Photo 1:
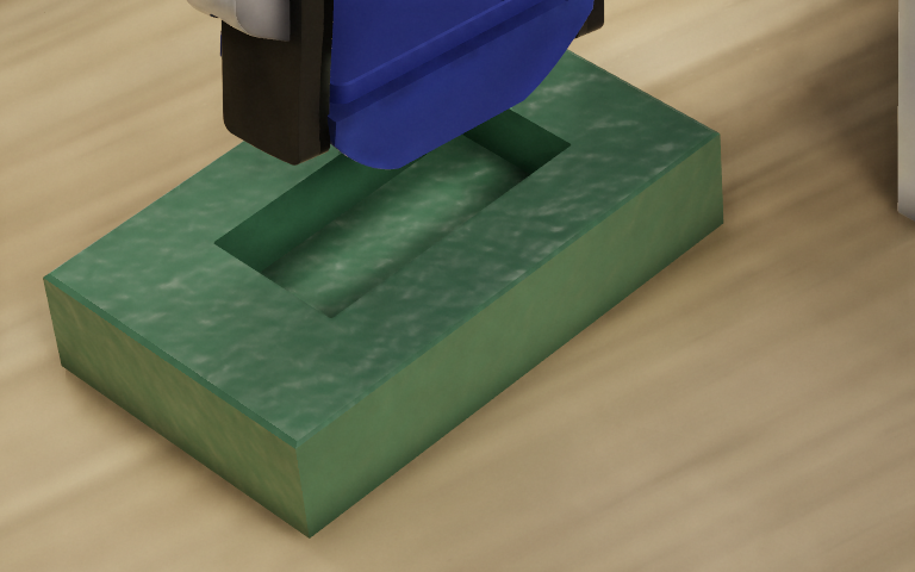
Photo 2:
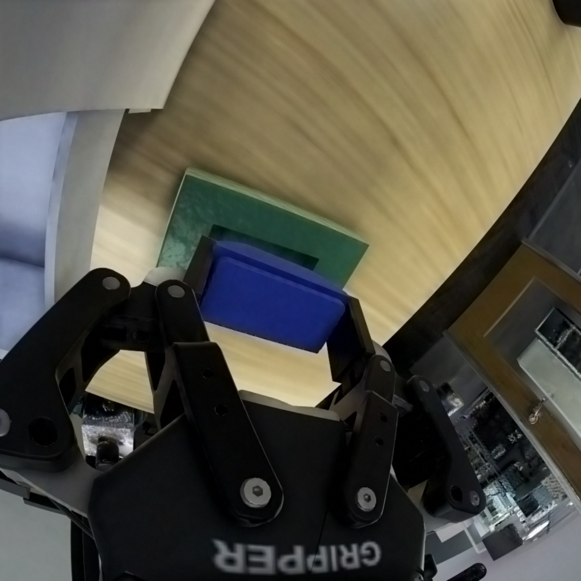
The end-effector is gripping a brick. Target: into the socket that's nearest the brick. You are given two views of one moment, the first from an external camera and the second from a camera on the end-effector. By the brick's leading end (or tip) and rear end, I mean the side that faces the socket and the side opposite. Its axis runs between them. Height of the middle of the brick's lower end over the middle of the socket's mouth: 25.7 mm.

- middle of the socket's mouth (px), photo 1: (393, 193)
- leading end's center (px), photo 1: (404, 89)
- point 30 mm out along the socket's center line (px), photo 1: (379, 71)
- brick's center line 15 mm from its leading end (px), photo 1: (408, 27)
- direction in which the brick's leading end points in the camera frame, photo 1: [-0.07, 0.73, 0.68]
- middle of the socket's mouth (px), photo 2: (258, 267)
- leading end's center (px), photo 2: (265, 287)
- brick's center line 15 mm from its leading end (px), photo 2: (271, 301)
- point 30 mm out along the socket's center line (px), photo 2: (269, 299)
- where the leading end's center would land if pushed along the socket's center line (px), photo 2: (255, 261)
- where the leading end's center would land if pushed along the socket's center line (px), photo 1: (416, 192)
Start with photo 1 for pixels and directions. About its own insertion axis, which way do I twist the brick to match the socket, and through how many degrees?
Counterclockwise, through 3 degrees.
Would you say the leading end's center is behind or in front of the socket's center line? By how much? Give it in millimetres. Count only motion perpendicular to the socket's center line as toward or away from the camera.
1 mm in front
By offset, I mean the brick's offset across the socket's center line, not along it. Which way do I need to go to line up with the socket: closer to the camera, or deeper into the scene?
Deeper into the scene.
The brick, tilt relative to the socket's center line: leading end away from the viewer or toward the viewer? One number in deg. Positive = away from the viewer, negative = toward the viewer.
2
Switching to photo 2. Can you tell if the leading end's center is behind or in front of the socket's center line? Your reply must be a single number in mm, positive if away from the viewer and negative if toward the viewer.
-4
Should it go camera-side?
No.
